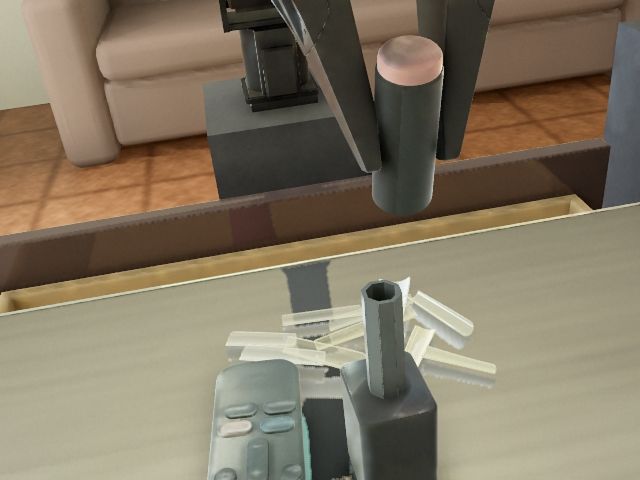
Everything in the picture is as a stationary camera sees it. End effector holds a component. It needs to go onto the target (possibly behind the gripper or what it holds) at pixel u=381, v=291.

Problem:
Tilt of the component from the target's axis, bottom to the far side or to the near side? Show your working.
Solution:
If it were straight, the component would be seen about 62° from end-on
It's seen about 44° from end-on
Its back end leans 62 - 44 = 18° to the near side, so its bottom points to the far side
Answer: far side
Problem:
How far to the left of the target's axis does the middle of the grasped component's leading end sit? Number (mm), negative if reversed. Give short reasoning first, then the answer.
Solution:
Bottom at (401, 193), target at (381, 291)
Gap along the axis ≈ 33.2 mm
Pushed straight on, it lands at (405, 287)
Its miss has a component of 23.8 px right
Scale that way ≈ 3.24 px/mm
Offset = 23.8 / 3.24 = 7.3 mm
Answer: -7.3
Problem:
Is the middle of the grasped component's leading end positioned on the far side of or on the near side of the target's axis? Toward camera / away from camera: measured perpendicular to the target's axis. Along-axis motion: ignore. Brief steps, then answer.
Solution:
Bottom at (401, 193), target at (381, 291)
Gap along the axis ≈ 33.2 mm
Pushed straight on, it lands at (405, 287)
Its miss has a component of 2.8 px to the far side
Scale that way ≈ 1.9 px/mm
Offset = 2.8 / 1.9 = 1.5 mm
Answer: far side
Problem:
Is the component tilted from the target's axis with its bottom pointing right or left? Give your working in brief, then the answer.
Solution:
Bottom at (401, 193)
30 mm back along its center line: (406, 110)
If it were straight, that would be at (398, 92)
The difference has a component of 6.9 px right
At about 3.91 px/mm, that's 6.9 / 3.91 = 1.8 mm
Its back end leans asin(1.8 / 30) = 3° that way, so its bottom points left
Answer: left
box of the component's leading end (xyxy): [371, 172, 432, 215]
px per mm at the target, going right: 3.2
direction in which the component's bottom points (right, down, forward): [0.05, 0.65, 0.76]
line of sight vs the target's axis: 54 deg
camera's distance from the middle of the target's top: 21.4 cm
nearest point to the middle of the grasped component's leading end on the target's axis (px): (376, 197)
